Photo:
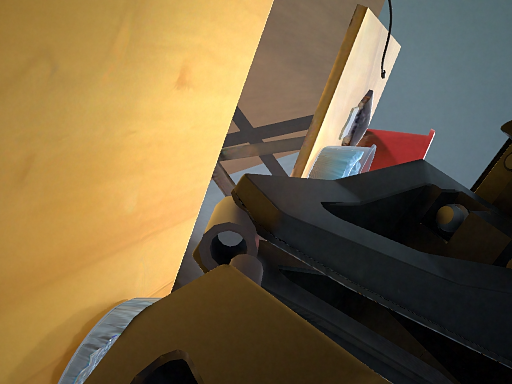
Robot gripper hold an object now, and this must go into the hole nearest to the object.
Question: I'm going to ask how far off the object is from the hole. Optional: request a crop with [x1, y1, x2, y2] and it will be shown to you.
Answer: [190, 190, 310, 310]
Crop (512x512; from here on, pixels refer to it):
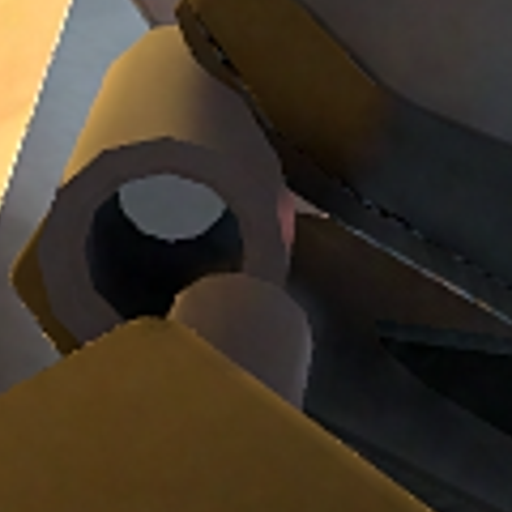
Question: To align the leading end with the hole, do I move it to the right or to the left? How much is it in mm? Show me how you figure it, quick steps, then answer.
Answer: Leading end at (239, 333), hole at (163, 259)
Gap along the axis ≈ 7.7 mm
Pushed straight in, it lands at (250, 266)
Its miss has a component of 86.3 px to the right
Scale that way ≈ 29.46 px/mm
Offset = 86.3 / 29.46 = 2.9 mm
Answer: Left, 2.9 mm
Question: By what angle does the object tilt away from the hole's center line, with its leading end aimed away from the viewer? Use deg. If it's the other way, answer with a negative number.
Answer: -20
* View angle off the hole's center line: 16°
